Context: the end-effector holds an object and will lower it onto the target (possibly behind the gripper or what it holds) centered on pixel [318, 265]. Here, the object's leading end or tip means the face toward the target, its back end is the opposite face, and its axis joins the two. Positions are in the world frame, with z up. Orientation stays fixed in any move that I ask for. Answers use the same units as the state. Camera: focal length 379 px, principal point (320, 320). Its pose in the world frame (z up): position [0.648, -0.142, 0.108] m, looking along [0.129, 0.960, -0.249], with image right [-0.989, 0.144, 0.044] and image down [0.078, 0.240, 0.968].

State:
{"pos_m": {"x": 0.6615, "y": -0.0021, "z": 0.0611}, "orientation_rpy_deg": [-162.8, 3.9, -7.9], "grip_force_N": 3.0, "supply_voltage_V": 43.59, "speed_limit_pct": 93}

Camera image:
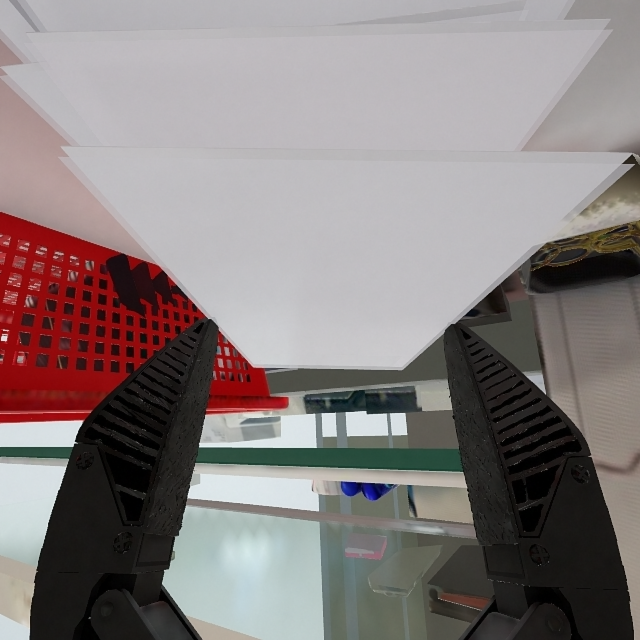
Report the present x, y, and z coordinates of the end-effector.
{"x": 0.6615, "y": -0.0021, "z": 0.0611}
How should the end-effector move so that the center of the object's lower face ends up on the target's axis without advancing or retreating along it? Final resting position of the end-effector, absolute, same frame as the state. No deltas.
{"x": 0.6644, "y": -0.0083, "z": 0.0611}
